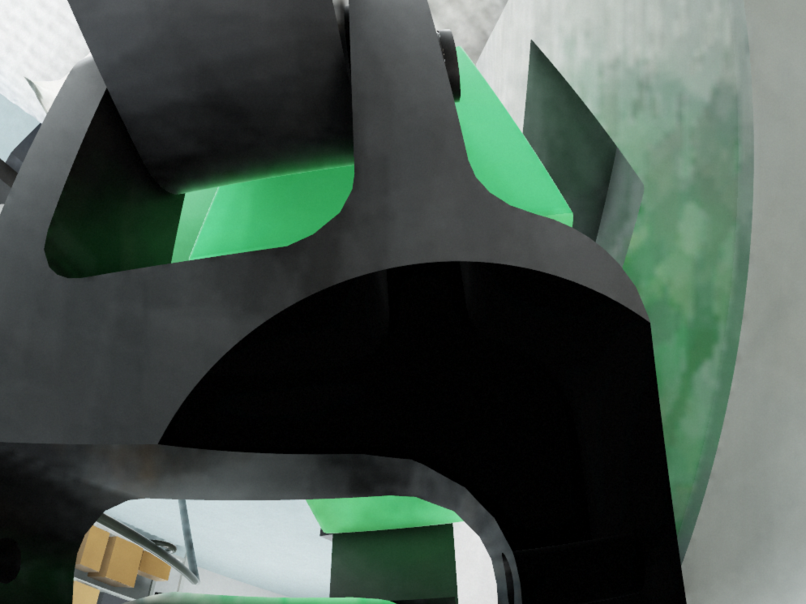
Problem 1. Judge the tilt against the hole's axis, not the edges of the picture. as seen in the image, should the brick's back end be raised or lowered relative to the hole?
it should be raised.
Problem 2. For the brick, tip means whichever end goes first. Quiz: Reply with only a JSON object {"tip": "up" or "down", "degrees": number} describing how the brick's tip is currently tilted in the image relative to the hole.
{"tip": "up", "degrees": 8}
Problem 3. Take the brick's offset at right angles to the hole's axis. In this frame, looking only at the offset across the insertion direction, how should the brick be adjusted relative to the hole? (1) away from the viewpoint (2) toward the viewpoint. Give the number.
1
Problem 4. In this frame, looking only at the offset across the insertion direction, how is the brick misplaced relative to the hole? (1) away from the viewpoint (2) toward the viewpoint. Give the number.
2
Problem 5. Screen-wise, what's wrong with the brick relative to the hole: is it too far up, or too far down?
It's too far down on the screen.
